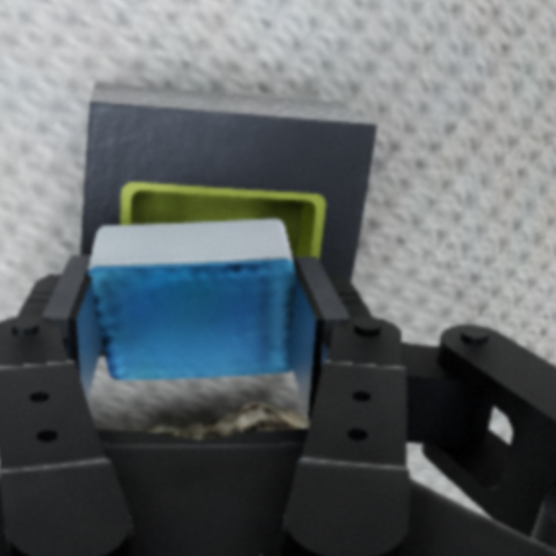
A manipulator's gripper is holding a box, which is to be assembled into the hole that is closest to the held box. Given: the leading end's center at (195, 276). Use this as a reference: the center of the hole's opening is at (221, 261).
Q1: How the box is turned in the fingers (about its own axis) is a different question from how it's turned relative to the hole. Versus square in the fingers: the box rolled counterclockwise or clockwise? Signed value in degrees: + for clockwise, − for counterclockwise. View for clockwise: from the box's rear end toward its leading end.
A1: -4
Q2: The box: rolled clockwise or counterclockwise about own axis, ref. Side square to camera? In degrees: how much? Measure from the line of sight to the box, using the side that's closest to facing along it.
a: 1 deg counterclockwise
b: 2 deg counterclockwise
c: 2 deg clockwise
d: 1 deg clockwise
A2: b
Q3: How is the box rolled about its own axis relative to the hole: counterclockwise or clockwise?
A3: Counterclockwise
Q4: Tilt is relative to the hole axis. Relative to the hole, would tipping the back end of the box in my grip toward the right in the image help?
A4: Yes
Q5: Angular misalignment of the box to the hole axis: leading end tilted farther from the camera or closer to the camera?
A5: Closer
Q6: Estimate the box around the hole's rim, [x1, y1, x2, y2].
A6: [123, 189, 320, 323]
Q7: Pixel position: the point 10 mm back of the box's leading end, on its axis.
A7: (195, 301)
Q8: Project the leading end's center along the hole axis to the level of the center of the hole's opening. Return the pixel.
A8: (192, 265)
